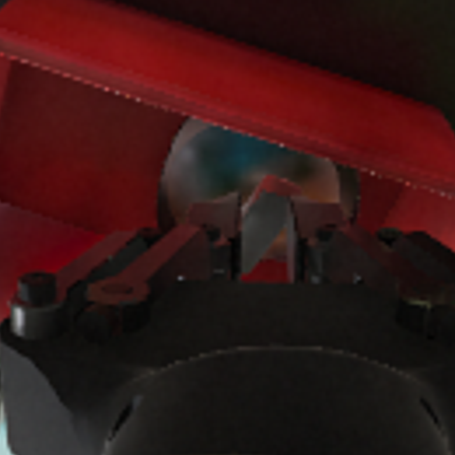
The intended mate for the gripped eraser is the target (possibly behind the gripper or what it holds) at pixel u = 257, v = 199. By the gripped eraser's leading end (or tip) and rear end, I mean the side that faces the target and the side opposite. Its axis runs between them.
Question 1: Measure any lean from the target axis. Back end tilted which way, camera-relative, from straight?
Away from the camera.
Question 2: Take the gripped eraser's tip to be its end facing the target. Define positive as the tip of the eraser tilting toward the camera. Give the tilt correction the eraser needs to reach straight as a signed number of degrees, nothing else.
-8.0
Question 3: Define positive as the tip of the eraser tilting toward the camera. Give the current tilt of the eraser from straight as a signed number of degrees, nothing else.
8.0
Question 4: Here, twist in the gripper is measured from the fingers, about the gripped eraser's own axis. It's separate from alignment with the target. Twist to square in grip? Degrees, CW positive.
-27.1°
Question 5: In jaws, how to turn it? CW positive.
-27.1°
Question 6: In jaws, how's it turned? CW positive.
+27.1°
